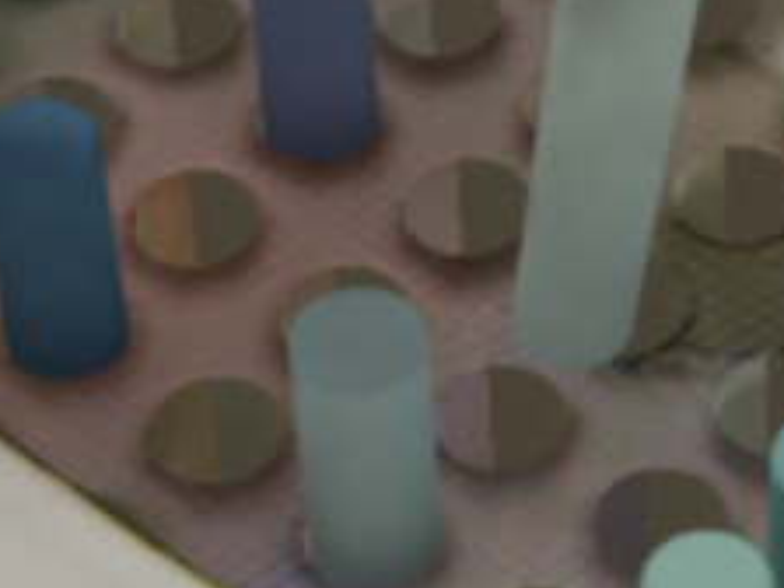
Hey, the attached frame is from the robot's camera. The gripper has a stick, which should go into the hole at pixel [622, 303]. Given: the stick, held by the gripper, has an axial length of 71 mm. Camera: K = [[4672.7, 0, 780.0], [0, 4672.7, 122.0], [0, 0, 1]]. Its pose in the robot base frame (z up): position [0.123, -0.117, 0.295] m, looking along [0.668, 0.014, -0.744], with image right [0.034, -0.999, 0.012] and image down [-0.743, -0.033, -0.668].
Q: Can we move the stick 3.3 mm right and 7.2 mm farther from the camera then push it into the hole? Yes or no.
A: No. Tilt the stick's tail end 6° left and 7° farther from the camera, pivoting on its bottom. Then make that move, and push it straight in.
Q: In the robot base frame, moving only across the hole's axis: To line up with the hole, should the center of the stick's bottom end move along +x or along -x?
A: +x
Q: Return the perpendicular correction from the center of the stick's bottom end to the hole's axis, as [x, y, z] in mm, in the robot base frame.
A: [7.5, -2.7, 0.0]
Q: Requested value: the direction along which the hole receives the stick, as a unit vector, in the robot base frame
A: [0.00, 0.00, -1.00]
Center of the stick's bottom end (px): (572, 322)
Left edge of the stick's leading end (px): (510, 320)
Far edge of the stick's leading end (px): (571, 270)
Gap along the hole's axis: 7.0 mm
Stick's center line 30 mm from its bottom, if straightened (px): (561, 2)
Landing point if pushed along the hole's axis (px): (574, 389)
